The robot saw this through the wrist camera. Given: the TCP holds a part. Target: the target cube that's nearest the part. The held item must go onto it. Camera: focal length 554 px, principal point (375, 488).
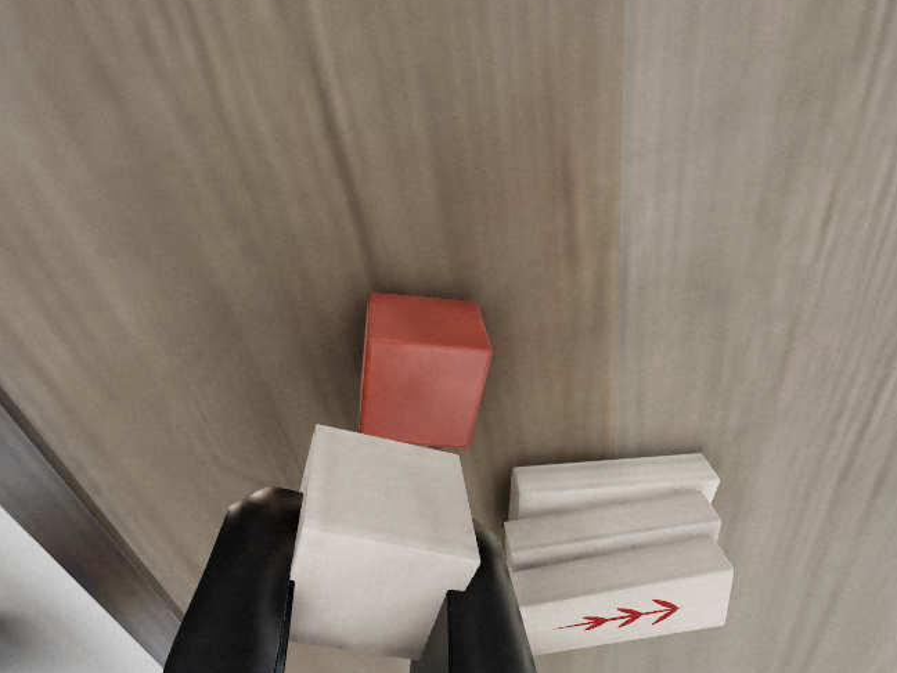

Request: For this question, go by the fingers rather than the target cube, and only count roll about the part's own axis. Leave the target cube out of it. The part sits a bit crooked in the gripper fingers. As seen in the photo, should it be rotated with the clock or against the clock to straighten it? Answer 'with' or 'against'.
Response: against
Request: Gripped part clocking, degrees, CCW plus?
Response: -6°
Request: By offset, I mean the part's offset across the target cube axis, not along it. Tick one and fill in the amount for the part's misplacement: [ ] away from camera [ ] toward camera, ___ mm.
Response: Away from camera, 3 mm
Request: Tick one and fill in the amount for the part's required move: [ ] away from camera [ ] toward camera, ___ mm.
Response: Toward camera, 3 mm
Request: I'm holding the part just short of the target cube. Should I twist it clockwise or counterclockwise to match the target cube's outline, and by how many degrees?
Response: Counterclockwise, 10 degrees.
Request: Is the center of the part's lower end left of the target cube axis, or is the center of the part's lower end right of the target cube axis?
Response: left
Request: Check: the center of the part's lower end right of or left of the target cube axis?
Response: left
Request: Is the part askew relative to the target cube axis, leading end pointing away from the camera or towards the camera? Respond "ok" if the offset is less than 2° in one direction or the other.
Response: ok
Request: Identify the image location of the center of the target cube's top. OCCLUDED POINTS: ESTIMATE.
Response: (421, 398)
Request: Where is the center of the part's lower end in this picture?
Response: (370, 493)
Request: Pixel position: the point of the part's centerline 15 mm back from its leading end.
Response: (370, 546)
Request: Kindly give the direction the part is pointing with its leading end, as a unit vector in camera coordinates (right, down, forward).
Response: [-0.01, -0.64, 0.77]
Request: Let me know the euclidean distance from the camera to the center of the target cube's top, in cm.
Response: 13.7 cm
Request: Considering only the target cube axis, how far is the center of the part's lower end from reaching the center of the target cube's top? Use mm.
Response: 30 mm
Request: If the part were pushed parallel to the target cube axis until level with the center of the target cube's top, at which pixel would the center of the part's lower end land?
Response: (371, 413)
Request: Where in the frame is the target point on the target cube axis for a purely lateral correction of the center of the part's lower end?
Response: (430, 478)
